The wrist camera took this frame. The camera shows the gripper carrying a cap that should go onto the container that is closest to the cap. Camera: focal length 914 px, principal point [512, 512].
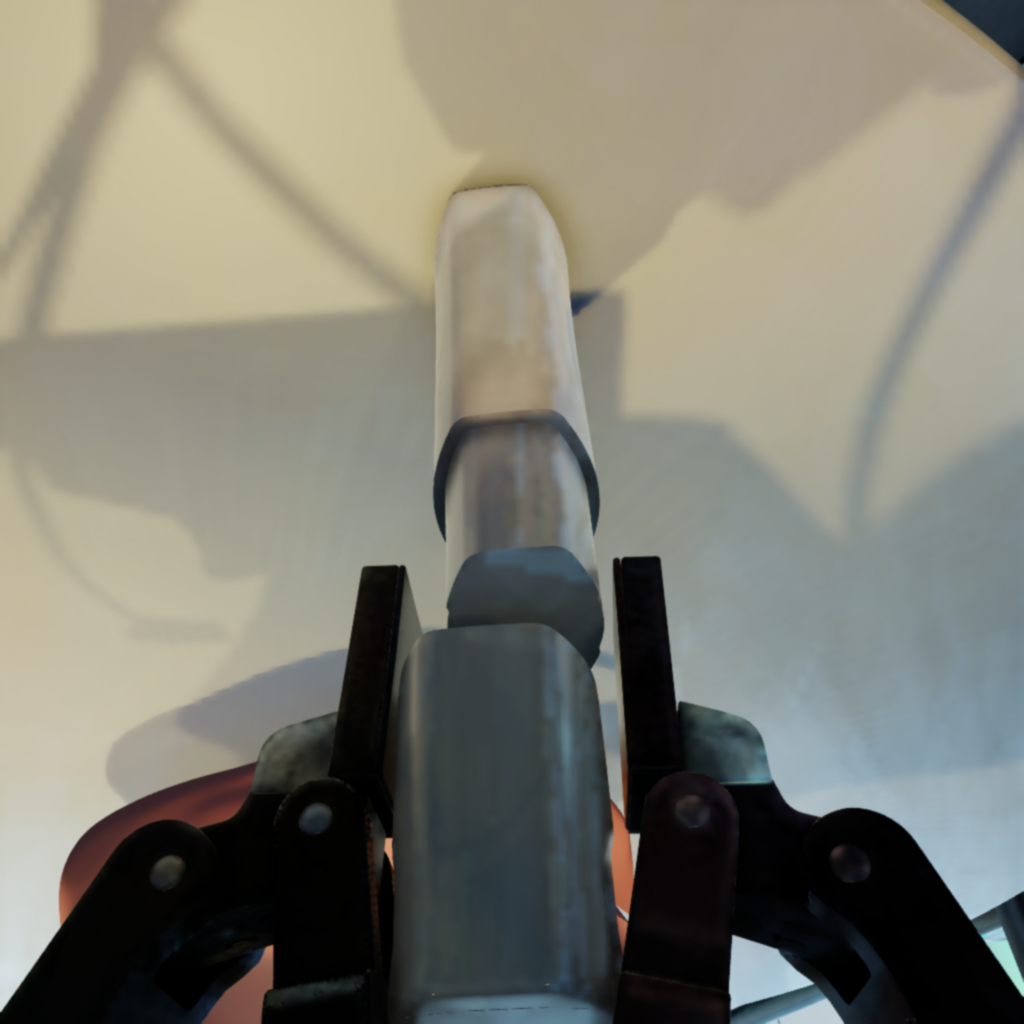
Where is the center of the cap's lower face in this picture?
[499, 697]

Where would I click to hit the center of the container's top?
[525, 631]

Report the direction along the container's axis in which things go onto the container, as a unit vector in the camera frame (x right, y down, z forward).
[-0.04, -0.74, 0.67]

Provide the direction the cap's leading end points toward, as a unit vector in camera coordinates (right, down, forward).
[-0.03, -0.81, 0.59]

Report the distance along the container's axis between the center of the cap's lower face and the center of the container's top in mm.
10.8 mm

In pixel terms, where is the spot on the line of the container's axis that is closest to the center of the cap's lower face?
[528, 691]

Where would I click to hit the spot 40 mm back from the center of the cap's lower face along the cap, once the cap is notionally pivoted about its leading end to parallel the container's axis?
[510, 988]

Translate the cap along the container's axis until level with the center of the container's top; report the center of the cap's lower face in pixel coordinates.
[497, 637]

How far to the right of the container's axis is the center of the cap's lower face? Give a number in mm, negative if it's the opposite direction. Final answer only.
-4.4

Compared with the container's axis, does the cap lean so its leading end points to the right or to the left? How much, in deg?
right, 1°

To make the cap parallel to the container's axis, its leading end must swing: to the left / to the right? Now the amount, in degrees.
left, 1°

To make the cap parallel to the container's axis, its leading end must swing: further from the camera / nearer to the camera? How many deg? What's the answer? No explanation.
further, 6°

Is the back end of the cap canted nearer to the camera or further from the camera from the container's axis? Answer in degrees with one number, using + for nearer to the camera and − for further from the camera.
-6

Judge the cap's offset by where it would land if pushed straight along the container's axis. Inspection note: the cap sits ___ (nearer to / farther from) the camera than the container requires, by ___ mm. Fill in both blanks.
Farther from, 1.4 mm

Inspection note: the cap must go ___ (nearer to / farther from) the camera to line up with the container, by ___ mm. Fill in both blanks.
Nearer to, 1.4 mm
